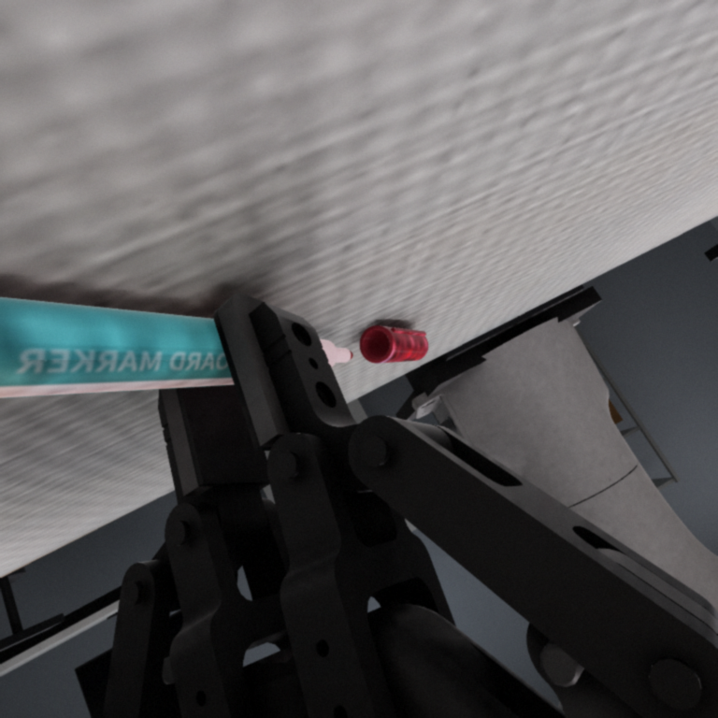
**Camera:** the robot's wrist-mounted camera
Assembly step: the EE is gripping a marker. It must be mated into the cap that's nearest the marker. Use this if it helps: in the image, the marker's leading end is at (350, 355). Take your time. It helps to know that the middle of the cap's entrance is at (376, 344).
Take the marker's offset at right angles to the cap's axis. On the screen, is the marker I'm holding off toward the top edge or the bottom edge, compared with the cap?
bottom

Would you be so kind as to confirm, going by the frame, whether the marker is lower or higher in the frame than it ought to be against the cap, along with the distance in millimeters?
Lower, 4.5 mm

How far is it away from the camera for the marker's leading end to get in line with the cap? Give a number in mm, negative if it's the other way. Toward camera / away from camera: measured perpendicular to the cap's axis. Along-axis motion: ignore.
+0.3

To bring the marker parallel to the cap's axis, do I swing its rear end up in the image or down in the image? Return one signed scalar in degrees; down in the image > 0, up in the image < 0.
+1

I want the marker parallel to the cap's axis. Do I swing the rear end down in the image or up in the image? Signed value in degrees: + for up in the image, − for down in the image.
-1

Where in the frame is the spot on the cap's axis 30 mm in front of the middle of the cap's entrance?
(340, 342)

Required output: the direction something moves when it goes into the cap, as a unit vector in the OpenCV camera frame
[0.45, -0.01, 0.89]

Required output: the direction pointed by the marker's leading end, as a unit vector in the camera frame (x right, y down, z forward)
[0.45, 0.00, 0.89]

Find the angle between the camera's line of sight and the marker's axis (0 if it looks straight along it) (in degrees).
28

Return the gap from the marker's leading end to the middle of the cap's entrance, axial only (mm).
22.7

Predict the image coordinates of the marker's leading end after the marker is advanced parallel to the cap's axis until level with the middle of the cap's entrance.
(376, 355)

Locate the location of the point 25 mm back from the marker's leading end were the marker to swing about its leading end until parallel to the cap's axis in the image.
(315, 355)
